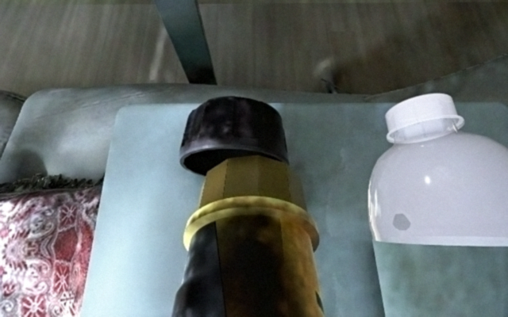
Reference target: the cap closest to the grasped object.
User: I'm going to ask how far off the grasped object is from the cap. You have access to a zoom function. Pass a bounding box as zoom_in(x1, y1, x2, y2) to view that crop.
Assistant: zoom_in(150, 77, 390, 317)
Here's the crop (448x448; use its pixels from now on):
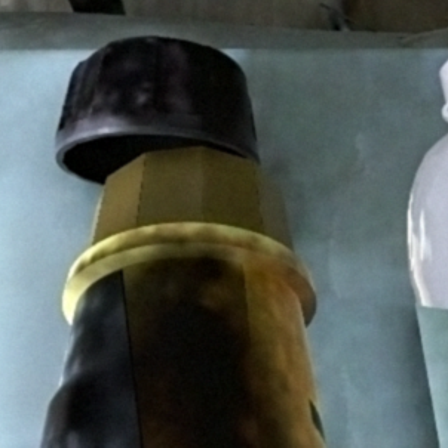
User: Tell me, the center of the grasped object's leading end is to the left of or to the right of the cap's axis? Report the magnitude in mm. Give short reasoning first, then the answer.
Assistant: Leading end at [190, 214], cap at [158, 169]
Gap along the axis ≈ 11.7 mm
Pushed straight in, it lands at [191, 170]
Its miss has a component of 32.9 px to the right
Scale that way ≈ 3.9 px/mm
Offset = 32.9 / 3.9 = 8.4 mm
Final answer: 8.4 mm right
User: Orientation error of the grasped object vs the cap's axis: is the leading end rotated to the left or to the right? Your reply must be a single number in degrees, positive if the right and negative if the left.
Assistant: +1
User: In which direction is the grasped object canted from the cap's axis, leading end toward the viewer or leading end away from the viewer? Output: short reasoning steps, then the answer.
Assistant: If it were straight, the grasped object would be seen about 79° from end-on
It's seen about 51° from end-on
Its tail end leans 79 - 51 = 28° toward the viewer, so its leading end points away from the viewer
Final answer: away
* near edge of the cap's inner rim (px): [155, 133]
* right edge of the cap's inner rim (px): [250, 172]
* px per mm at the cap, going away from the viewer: 1.2
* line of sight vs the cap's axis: 73°
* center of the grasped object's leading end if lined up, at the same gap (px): [156, 214]
